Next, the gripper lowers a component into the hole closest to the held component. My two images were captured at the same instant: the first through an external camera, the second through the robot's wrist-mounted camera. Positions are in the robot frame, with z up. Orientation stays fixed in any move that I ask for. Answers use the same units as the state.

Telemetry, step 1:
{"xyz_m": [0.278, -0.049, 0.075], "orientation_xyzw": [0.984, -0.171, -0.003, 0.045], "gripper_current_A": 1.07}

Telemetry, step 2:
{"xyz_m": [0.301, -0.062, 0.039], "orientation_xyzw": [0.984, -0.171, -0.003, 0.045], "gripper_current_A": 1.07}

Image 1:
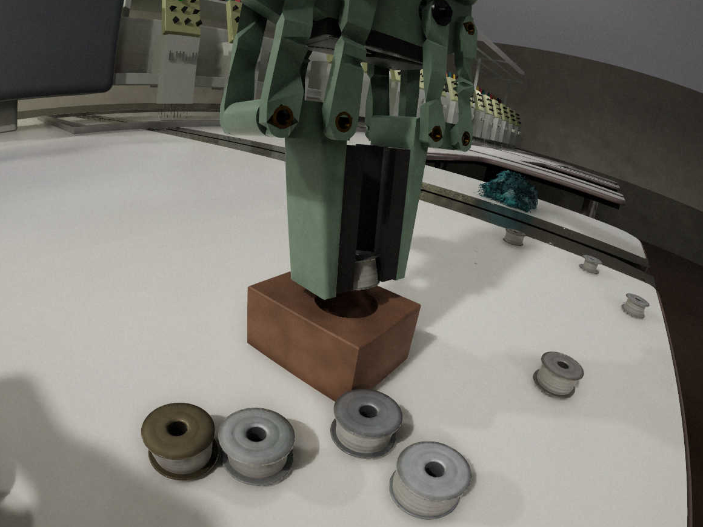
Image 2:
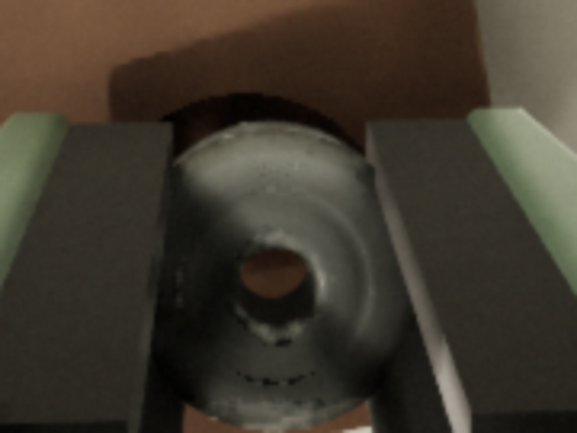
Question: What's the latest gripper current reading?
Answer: 1.07 A

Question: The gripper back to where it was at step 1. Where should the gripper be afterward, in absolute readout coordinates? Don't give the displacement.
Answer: [0.278, -0.049, 0.075]
